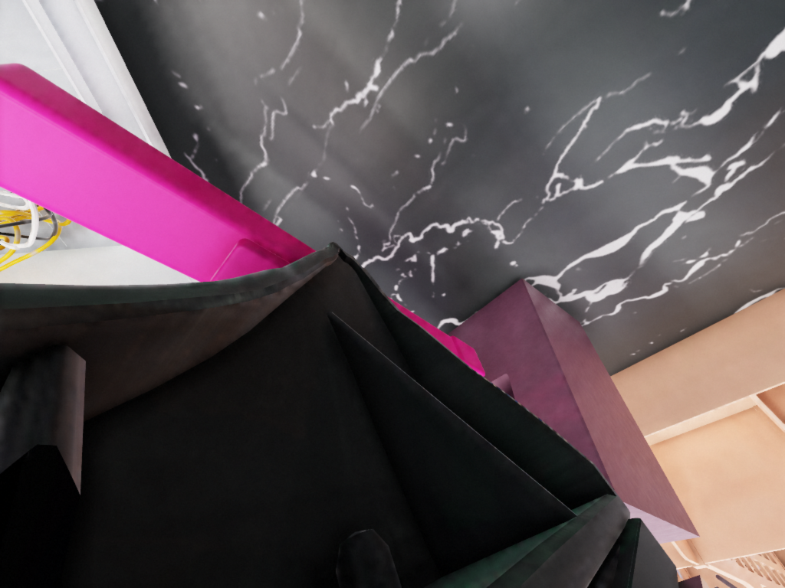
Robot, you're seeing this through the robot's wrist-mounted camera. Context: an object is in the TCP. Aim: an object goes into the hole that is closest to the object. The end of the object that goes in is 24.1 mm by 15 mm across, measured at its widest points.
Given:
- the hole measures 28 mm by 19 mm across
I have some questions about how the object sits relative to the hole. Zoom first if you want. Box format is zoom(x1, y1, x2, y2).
zoom(410, 310, 540, 440)
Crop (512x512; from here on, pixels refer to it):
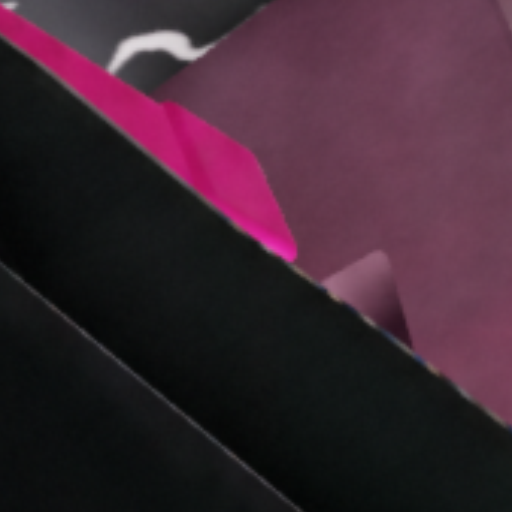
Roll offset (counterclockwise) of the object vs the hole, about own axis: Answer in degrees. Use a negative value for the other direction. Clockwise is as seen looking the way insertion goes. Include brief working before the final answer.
Across its leading end, its midline runs from (115, 318) to (280, 201)
Matched to the hole, that would run from (111, 304) to (285, 215)
So it's rolled about 9° counterclockwise
Final answer: 9
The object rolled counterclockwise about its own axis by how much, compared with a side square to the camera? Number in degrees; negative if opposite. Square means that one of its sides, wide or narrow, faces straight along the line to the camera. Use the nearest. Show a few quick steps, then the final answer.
Across its leading end, its midline runs from (115, 318) to (280, 201)
Square to the camera, that would run from (144, 360) to (244, 165)
So it's rolled about 34° clockwise
Final answer: -34
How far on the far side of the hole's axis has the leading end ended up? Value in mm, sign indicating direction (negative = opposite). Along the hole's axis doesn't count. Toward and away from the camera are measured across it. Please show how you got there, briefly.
Leading end at (195, 261), hole at (306, 371)
Gap along the axis ≈ 19.1 mm
Pushed straight in, it lands at (314, 325)
Its miss has a component of 11.2 px away from the camera
Scale that way ≈ 6.56 px/mm
Offset = 11.2 / 6.56 = 1.7 mm
Final answer: 1.7
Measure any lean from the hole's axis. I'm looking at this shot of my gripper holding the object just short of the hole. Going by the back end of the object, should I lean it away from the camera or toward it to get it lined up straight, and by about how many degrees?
Away from the camera, 9°
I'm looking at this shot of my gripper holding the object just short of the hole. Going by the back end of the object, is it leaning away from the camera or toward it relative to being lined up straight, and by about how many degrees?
Toward the camera, 9°
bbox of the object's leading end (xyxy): [98, 149, 307, 376]
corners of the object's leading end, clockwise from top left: (98, 264), (256, 149), (307, 258), (132, 376)
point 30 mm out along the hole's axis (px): (109, 270)
